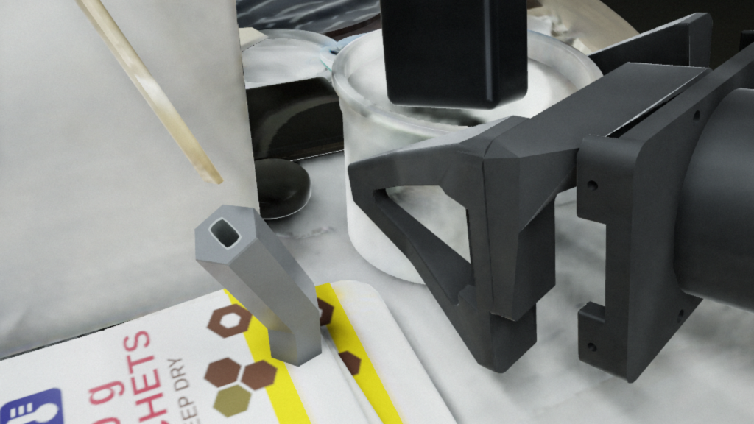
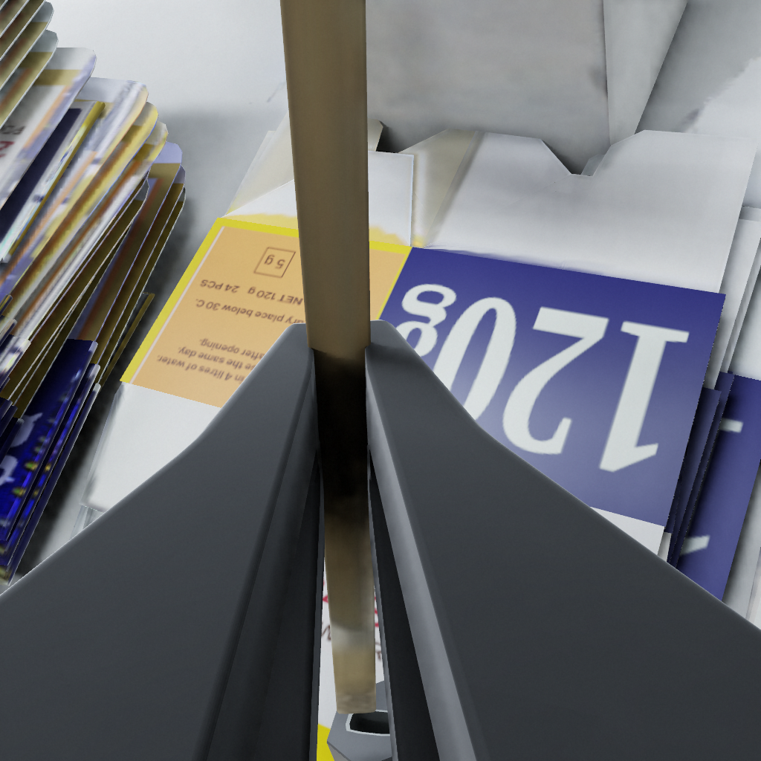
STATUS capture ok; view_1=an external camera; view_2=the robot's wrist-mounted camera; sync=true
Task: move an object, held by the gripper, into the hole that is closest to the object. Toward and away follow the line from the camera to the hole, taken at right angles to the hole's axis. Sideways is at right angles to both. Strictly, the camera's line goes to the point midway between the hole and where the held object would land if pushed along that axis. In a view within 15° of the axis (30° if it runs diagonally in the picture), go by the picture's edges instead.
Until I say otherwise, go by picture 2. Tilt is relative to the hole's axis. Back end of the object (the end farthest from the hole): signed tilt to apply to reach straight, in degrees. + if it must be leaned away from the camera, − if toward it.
12°
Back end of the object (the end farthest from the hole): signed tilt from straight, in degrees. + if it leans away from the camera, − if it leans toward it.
-12°
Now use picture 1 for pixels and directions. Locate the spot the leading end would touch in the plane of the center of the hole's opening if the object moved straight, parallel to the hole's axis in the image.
(240, 212)
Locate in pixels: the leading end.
(213, 180)
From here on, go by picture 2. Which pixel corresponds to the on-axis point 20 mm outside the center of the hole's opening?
(346, 647)
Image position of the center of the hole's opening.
(374, 722)
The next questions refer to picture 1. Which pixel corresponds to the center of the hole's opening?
(224, 233)
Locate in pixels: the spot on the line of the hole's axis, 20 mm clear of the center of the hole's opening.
(178, 182)
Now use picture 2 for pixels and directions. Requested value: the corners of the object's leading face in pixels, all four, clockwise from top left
(336, 703), (375, 701), (376, 712), (336, 714)
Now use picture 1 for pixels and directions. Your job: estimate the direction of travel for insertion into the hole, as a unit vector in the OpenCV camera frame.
[0.29, 0.55, 0.78]
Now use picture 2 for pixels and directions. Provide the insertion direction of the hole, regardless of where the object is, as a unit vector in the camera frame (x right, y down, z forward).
[0.22, 0.82, 0.52]
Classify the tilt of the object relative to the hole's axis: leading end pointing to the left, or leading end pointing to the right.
left
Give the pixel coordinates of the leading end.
(356, 708)
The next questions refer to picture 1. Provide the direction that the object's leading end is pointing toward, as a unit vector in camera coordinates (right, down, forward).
[0.37, 0.71, 0.60]
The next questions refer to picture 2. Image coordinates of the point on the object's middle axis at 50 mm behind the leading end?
(346, 504)
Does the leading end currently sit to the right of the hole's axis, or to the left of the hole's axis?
left
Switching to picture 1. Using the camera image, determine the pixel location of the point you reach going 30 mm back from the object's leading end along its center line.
(131, 63)
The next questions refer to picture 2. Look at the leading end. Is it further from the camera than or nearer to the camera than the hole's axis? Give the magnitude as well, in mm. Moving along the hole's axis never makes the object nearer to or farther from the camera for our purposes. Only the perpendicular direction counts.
nearer, 6 mm
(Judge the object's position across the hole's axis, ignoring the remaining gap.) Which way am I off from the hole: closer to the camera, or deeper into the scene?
Closer to the camera.
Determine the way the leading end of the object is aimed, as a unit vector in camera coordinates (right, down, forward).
[0.00, 0.75, 0.66]
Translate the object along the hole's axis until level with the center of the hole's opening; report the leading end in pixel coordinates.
(374, 754)
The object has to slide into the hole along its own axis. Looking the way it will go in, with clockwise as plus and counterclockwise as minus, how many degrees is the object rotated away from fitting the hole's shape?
-17°
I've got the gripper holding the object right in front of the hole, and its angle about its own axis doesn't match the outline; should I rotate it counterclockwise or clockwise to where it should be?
Rotate it 17° clockwise.
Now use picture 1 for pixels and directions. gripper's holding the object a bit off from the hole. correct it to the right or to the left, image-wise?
to the left
